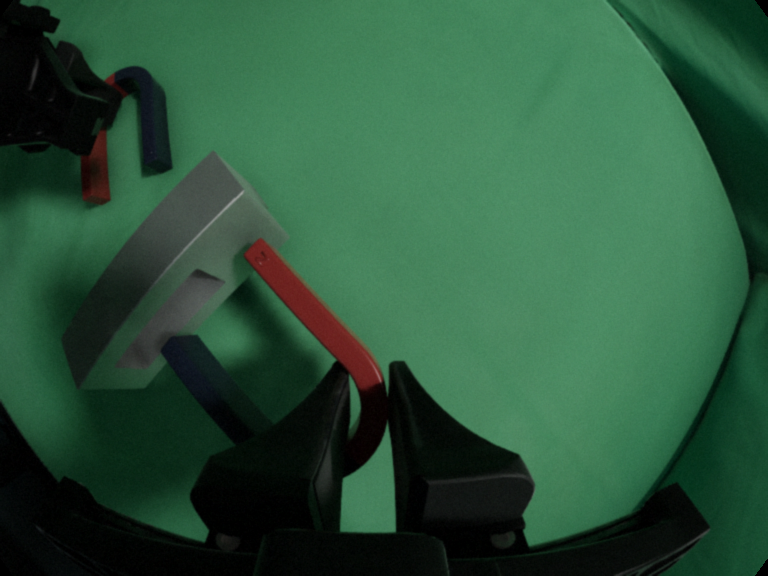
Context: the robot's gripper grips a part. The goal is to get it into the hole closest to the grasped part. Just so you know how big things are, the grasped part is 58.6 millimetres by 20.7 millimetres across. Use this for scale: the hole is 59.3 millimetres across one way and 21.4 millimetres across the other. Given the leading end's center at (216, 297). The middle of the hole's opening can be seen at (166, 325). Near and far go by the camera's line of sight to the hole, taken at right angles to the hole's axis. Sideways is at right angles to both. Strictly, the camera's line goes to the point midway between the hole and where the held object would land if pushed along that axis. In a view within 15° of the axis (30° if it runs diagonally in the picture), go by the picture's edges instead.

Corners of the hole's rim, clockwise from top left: (196, 267), (226, 281), (147, 369), (113, 367)
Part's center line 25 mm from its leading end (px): (257, 347)
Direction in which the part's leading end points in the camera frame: [-0.70, -0.71, 0.05]
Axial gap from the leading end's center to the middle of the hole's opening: 7.8 mm
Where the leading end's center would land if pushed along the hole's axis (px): (206, 283)
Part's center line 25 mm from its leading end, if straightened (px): (250, 349)
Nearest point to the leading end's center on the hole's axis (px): (174, 340)
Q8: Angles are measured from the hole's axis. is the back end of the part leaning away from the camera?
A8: yes
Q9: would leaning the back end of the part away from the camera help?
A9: no
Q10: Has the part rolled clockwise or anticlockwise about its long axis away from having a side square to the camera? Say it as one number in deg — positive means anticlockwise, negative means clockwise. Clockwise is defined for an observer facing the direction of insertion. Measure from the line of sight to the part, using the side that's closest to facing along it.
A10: 18
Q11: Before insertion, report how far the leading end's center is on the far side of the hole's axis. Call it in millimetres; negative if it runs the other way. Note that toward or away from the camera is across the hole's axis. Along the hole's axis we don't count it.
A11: -10.7
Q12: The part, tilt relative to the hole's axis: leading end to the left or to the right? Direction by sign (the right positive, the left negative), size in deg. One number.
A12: -6
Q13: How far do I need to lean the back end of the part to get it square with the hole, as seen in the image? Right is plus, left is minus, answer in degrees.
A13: -6°
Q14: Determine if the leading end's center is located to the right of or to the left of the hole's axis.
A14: Right
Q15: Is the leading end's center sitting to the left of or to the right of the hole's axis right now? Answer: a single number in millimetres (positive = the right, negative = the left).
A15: 23.2
